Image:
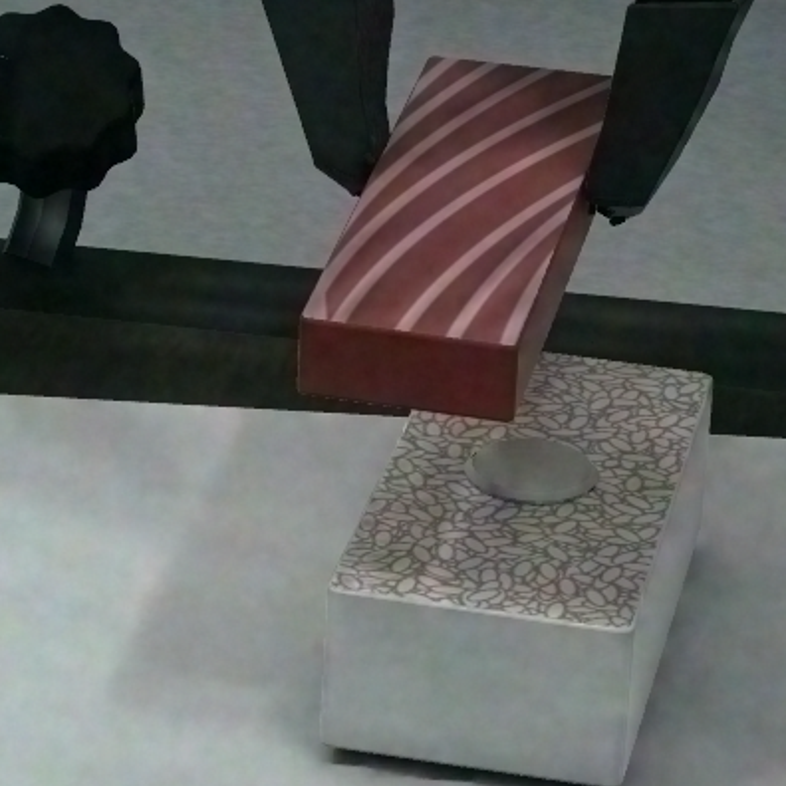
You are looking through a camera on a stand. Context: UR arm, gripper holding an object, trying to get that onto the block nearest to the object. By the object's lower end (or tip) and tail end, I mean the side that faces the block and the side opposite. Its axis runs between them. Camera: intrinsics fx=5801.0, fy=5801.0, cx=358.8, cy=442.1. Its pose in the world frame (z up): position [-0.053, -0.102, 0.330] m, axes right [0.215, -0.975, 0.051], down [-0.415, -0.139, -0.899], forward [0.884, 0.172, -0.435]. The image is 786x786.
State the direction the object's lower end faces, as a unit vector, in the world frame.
[0.03, -0.01, -1.00]
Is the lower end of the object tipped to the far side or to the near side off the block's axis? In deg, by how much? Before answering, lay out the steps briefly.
If it were straight, the object would be seen about 66° from end-on
It's seen about 64° from end-on
Its tail end leans 66 - 64 = 2° to the near side, so its lower end points to the far side
Answer: 2° to the far side
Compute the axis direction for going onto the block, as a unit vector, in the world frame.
[0.00, 0.00, -1.00]
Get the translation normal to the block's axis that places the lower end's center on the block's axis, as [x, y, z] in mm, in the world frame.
[3.7, -8.9, 0.0]
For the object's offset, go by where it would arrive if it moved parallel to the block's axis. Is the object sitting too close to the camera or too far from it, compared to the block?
Too close
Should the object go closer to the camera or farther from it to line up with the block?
Farther
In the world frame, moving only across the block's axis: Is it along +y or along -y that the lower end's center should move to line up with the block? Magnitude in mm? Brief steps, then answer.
Move right ≈ 9.4 mm, along [0.17, -0.99, 0.00]
Move to the far side ≈ 2.2 mm, along [0.99, 0.17, 0.00]
y: 9.4 × -0.99 + 2.2 × 0.17 = -8.9 mm
Answer: 8.9 mm -y
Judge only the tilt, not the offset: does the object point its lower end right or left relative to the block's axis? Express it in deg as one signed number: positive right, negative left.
1
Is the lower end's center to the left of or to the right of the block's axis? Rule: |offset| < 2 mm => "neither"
left
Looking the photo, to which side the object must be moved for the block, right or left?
Right
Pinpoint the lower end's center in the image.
(465, 267)
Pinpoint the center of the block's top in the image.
(532, 464)
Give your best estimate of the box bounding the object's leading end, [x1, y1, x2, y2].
[293, 125, 622, 425]
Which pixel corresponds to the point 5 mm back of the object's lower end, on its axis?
(467, 228)
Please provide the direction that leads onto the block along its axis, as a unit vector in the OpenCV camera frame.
[-0.05, 0.90, 0.43]
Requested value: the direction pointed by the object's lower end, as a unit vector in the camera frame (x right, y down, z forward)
[-0.04, 0.89, 0.46]
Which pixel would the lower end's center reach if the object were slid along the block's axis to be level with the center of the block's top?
(452, 467)
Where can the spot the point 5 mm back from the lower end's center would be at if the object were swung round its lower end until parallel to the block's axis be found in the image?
(468, 228)
